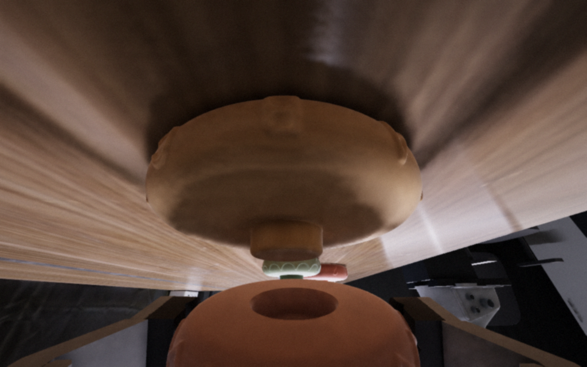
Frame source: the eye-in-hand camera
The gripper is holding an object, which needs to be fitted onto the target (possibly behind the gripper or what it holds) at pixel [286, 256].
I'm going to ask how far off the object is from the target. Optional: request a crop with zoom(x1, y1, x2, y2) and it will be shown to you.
zoom(140, 77, 430, 367)
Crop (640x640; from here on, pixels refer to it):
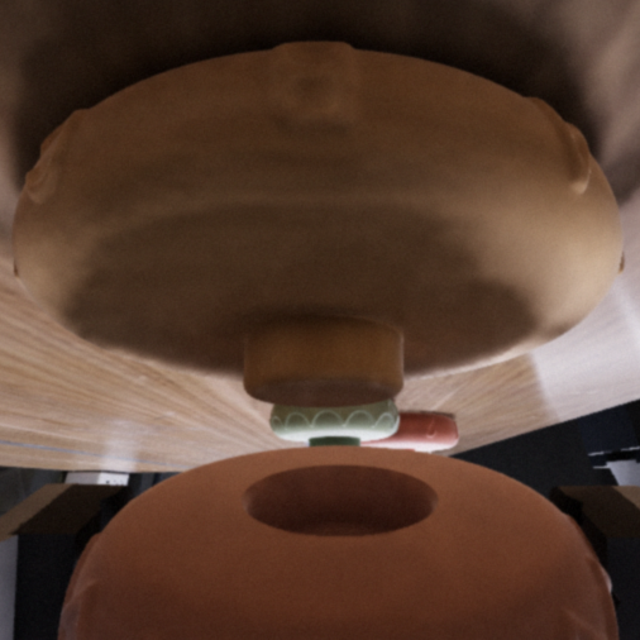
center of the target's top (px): (323, 395)
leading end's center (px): (339, 492)
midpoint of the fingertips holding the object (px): (340, 520)
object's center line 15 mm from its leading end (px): (340, 598)
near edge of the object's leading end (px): (346, 637)
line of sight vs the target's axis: 80°
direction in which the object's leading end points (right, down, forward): [0.00, -0.97, 0.24]
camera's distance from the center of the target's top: 7.2 cm
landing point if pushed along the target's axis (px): (338, 407)

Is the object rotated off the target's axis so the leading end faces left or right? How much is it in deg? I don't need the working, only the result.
0°

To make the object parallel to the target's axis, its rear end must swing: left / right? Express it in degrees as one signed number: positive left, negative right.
0

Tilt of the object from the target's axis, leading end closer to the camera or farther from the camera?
closer

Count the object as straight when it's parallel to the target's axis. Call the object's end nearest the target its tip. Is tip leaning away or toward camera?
toward

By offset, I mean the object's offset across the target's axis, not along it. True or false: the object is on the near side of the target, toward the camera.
False

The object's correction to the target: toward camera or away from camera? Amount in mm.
Toward camera, 11.4 mm.
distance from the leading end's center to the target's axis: 11.7 mm
